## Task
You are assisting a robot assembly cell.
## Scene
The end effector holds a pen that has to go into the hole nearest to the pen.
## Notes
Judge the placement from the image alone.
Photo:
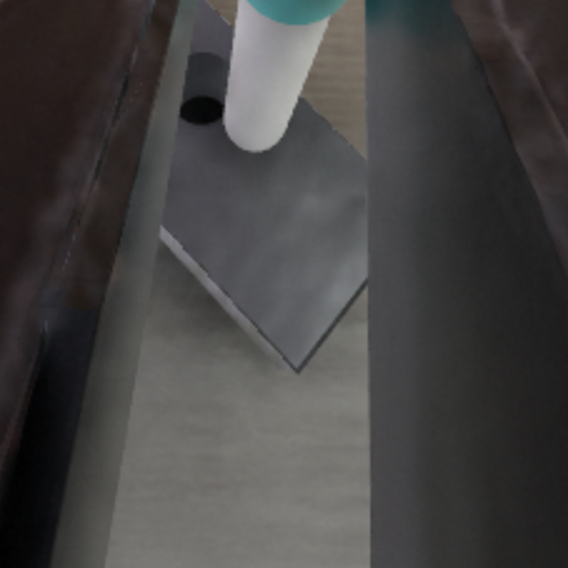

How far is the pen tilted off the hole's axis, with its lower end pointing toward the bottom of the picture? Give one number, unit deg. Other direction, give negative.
1
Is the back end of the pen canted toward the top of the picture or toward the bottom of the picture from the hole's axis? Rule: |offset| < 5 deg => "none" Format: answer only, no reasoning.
none
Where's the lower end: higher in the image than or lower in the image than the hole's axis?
lower
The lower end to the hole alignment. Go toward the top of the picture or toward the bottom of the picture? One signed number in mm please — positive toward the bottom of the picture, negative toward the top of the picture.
-5.4
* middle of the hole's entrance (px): [202, 87]
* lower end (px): [255, 118]
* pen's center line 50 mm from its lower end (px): [275, 41]
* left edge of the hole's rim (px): [167, 87]
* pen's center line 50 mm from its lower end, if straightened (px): [273, 46]
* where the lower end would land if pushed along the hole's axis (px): [254, 124]
